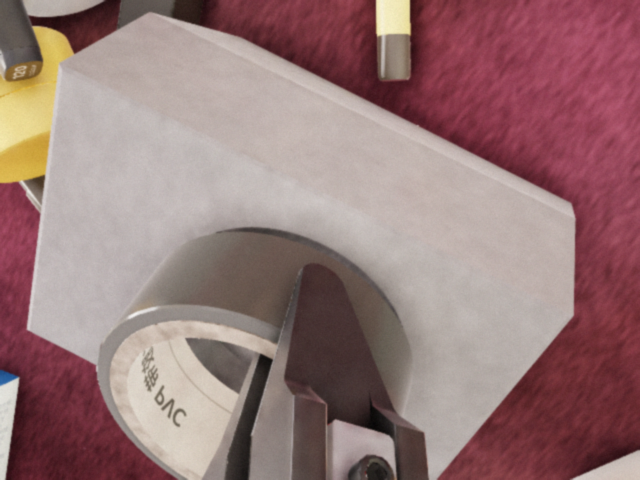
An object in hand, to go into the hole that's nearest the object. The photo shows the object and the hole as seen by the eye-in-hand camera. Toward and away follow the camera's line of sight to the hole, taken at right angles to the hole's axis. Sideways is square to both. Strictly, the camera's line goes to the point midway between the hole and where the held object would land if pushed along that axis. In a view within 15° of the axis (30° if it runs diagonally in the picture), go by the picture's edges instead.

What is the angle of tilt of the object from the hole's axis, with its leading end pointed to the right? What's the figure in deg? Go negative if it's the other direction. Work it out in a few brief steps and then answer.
Leading end at (276, 343)
10 mm back along its center line: (259, 378)
If it were straight, that would be at (258, 376)
The difference has a component of 1.5 px to the right
At about 5.14 px/mm, that's 1.5 / 5.14 = 0.3 mm
Its rear end leans asin(0.3 / 10) = 2° that way, so its leading end points to the left
Answer: -2
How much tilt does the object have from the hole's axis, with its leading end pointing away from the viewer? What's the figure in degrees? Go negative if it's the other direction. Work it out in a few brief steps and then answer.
Leading end at (276, 343)
10 mm back along its center line: (259, 378)
If it were straight, that would be at (258, 376)
The difference has a component of 2.1 px away from the viewer
At about 3.41 px/mm, that's 2.1 / 3.41 = 0.6 mm
Its rear end leans asin(0.6 / 10) = 3° that way, so its leading end points toward the viewer
Answer: -3
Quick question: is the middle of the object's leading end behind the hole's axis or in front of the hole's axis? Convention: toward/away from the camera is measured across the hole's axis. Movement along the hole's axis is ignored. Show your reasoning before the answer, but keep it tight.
Leading end at (276, 343), hole at (280, 337)
Gap along the axis ≈ 10.2 mm
Pushed straight in, it lands at (292, 312)
Its miss has a component of 27.4 px toward the viewer
Scale that way ≈ 3.24 px/mm
Offset = 27.4 / 3.24 = 8.5 mm
Answer: in front
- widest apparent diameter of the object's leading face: 279 px
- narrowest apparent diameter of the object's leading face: 183 px
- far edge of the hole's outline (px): (242, 409)
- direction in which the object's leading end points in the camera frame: [0.29, -0.59, 0.75]
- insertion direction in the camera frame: [0.30, -0.53, 0.79]
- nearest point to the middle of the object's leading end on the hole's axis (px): (264, 368)
